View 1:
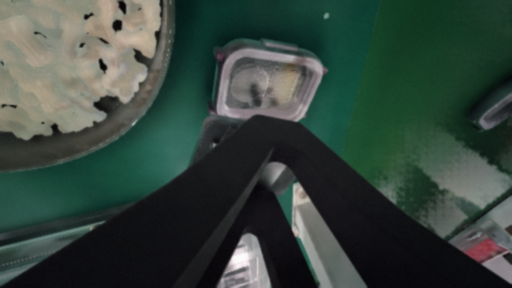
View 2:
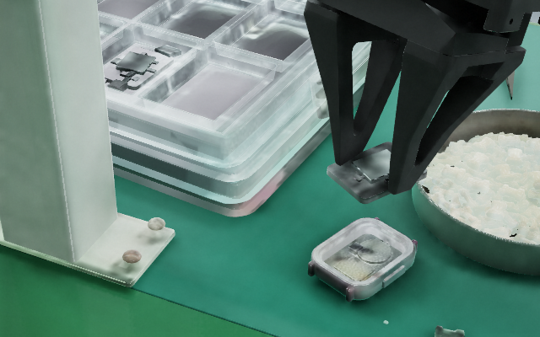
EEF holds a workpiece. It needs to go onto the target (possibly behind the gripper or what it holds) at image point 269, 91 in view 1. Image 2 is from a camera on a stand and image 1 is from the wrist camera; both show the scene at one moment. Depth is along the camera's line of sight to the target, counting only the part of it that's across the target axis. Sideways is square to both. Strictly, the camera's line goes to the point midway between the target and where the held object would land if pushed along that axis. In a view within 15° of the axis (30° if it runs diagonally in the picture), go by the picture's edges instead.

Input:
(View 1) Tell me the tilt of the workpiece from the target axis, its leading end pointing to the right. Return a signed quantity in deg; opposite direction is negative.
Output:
-1
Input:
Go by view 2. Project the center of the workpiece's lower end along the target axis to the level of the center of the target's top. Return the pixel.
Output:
(372, 229)
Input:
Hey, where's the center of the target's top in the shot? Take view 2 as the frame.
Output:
(363, 252)
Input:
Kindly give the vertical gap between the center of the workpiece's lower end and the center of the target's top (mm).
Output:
32.5 mm
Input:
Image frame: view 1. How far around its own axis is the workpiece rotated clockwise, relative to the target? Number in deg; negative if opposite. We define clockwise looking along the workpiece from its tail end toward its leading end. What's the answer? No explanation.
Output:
11
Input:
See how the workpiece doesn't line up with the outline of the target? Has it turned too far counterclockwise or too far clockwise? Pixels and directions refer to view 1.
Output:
clockwise
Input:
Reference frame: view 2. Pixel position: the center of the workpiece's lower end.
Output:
(376, 174)
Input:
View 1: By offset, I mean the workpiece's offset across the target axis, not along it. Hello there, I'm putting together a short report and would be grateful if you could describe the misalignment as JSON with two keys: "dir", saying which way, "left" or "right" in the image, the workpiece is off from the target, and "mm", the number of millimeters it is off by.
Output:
{"dir": "left", "mm": 17.0}
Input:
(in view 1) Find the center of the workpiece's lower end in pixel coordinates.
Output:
(251, 160)
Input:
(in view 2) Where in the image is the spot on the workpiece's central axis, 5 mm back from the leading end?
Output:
(377, 165)
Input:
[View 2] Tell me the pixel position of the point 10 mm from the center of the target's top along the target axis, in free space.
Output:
(365, 235)
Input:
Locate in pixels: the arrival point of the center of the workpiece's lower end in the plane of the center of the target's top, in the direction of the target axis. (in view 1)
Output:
(231, 105)
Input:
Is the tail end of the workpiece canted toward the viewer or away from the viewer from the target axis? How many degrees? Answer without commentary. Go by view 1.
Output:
0 degrees
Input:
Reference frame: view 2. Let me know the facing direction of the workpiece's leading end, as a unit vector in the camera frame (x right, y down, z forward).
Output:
[0.00, 0.80, 0.60]
